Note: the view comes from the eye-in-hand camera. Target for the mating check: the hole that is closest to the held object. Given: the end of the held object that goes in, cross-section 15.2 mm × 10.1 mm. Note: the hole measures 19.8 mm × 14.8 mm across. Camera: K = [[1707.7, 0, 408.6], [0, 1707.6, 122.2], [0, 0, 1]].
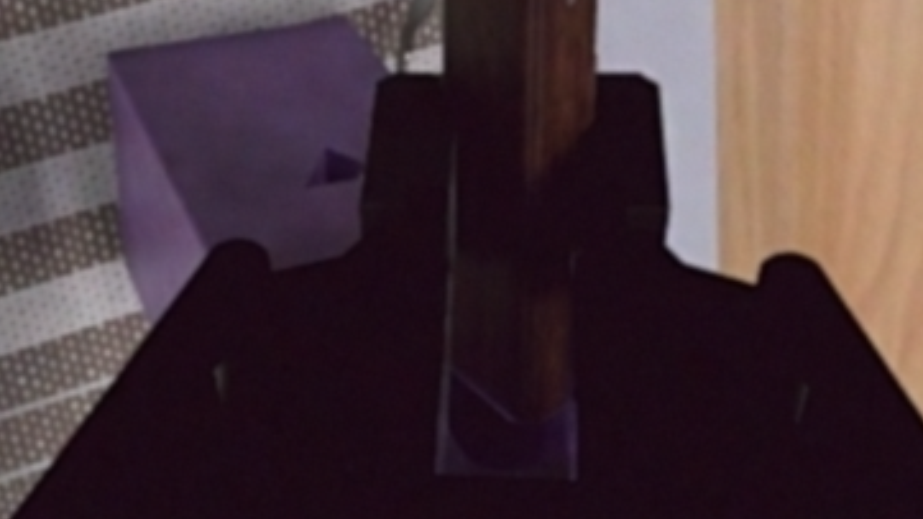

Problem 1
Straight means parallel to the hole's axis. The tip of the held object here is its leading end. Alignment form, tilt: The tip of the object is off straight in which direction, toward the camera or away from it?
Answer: The tip is off straight by 11° away from the camera.
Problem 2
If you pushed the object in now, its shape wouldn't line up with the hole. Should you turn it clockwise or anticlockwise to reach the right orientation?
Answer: Turn it clockwise.
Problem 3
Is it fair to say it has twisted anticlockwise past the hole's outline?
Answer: Yes
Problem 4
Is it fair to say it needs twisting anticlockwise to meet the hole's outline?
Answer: No
